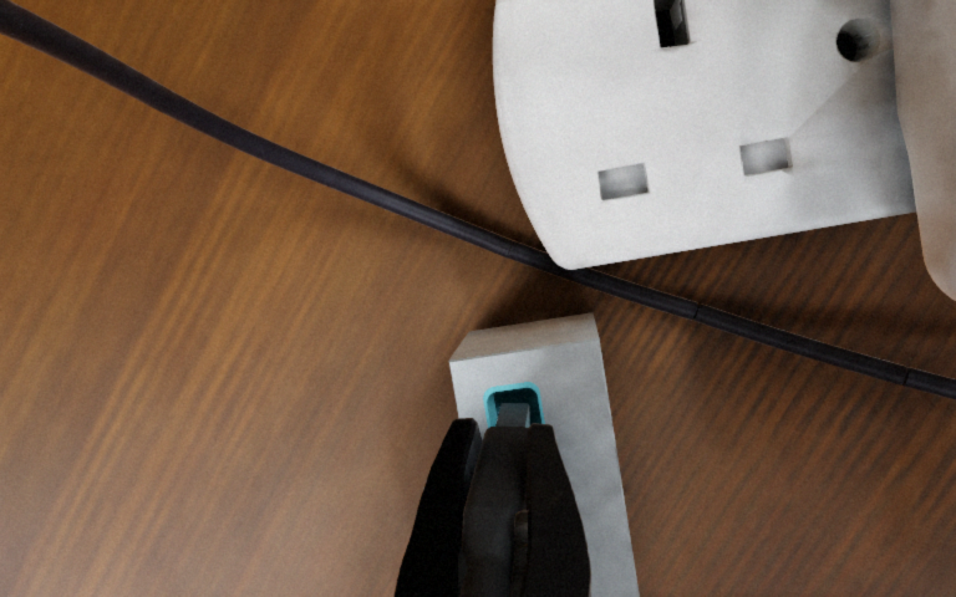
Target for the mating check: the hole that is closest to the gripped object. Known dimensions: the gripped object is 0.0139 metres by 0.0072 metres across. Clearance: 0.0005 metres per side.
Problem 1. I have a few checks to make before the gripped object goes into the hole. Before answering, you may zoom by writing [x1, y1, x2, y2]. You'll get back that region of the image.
[410, 310, 690, 590]
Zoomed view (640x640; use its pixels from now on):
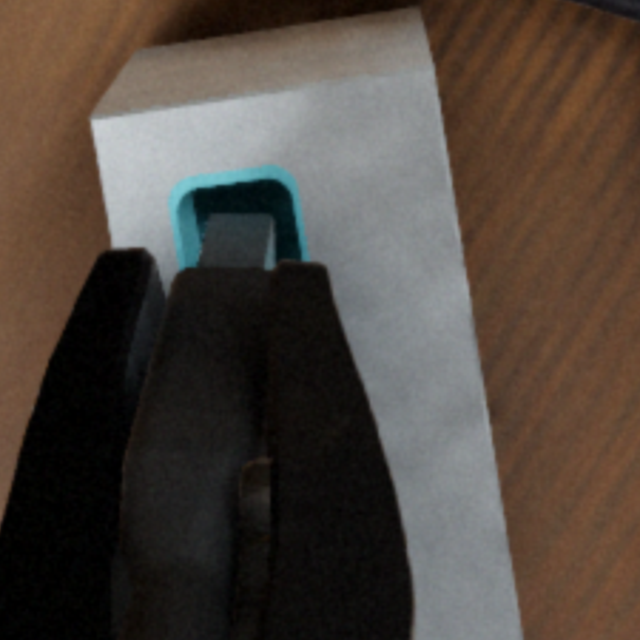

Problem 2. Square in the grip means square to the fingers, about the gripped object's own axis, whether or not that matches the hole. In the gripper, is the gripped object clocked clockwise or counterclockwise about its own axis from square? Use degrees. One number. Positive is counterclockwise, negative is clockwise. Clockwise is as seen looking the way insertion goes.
1

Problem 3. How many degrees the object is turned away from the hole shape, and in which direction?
9° clockwise

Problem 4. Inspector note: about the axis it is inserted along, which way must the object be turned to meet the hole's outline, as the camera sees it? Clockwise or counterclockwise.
counterclockwise

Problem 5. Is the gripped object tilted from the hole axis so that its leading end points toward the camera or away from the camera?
toward

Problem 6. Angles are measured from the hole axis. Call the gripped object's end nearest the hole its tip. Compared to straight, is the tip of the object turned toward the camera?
Yes

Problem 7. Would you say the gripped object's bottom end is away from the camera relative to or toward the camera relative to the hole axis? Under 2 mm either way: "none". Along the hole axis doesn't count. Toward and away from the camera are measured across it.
none

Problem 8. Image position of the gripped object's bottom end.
(243, 294)

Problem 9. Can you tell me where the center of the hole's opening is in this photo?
(247, 287)

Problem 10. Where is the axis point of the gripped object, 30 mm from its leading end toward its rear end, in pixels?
(198, 527)

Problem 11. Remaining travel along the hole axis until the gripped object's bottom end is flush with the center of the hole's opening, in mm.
2 mm

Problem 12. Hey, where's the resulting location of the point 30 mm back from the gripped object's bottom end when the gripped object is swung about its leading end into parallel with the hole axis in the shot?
(213, 442)

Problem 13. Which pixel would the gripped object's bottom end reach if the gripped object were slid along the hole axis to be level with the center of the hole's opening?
(244, 286)

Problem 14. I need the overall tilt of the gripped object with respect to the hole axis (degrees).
10°
